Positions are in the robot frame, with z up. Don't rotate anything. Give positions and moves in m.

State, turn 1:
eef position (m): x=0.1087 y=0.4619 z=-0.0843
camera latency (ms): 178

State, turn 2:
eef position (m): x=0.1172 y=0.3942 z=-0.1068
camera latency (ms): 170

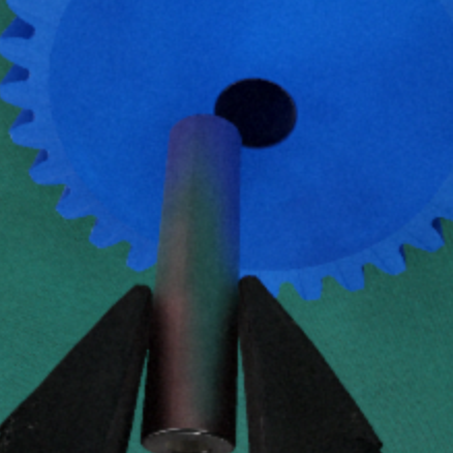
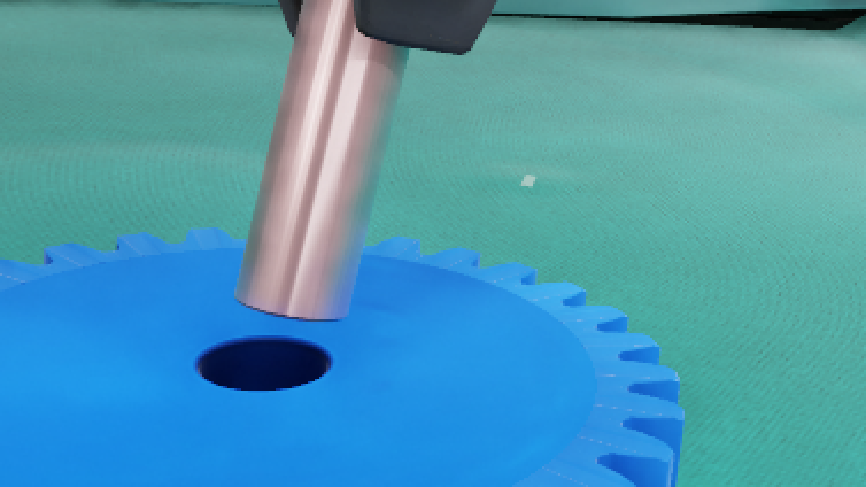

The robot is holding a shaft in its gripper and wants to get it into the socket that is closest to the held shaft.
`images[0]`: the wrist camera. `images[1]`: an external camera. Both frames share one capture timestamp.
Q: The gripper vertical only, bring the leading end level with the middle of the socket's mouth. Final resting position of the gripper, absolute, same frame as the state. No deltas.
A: x=0.1172 y=0.3942 z=-0.1165

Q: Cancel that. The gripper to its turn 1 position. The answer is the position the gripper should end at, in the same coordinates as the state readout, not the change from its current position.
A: x=0.1087 y=0.4619 z=-0.0843

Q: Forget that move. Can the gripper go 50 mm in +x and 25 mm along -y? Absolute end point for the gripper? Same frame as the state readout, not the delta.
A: x=0.1672 y=0.3692 z=-0.1068
